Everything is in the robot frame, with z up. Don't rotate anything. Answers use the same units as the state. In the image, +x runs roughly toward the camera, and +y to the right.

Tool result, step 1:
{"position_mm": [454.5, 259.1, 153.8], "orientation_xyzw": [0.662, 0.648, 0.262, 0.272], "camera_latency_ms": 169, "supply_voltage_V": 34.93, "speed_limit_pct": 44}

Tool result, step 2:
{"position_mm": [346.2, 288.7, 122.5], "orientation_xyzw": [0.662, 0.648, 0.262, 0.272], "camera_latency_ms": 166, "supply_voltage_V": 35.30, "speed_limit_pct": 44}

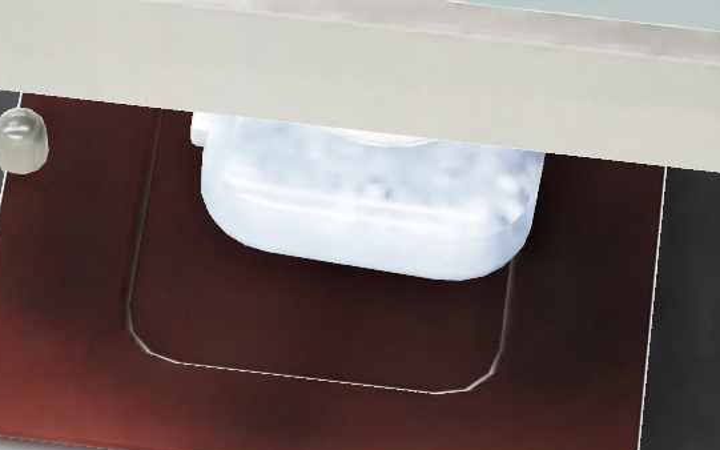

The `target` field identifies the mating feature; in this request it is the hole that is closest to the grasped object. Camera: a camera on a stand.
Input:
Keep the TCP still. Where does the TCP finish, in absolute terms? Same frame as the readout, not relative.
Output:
[346.2, 288.7, 122.5]
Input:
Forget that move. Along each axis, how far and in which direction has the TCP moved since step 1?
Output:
[-108.3, 29.6, -31.3]
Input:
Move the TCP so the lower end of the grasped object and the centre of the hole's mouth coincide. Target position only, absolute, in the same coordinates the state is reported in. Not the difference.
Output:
[349.1, 283.2, 113.9]
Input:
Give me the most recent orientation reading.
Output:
[0.662, 0.648, 0.262, 0.272]
